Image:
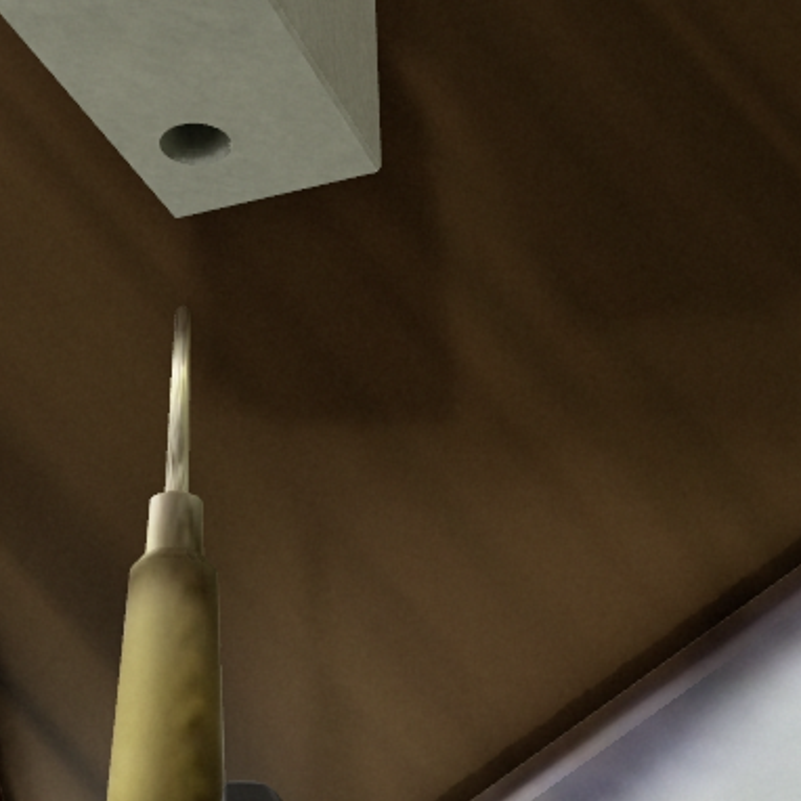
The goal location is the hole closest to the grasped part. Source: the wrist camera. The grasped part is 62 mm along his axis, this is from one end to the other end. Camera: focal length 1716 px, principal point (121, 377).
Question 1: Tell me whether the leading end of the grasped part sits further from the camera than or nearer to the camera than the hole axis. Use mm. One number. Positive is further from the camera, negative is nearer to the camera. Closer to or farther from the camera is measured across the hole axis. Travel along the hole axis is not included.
9.1
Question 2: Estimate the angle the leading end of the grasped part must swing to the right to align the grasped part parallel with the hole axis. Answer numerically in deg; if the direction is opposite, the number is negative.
-0.3
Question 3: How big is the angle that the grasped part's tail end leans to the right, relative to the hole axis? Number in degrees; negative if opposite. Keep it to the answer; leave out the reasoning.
-0.3
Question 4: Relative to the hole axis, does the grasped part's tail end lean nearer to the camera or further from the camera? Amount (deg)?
1.0° further
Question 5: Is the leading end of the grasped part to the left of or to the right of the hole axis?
Left
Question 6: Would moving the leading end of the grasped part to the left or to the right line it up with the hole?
Right
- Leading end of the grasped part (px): (183, 304)
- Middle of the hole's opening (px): (195, 144)
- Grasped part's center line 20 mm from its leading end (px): (175, 544)
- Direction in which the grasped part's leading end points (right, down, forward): [0.04, -0.90, 0.43]
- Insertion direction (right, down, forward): [0.04, -0.89, 0.45]
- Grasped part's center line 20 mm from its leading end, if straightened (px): (177, 542)
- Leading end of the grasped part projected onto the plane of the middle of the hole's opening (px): (185, 209)
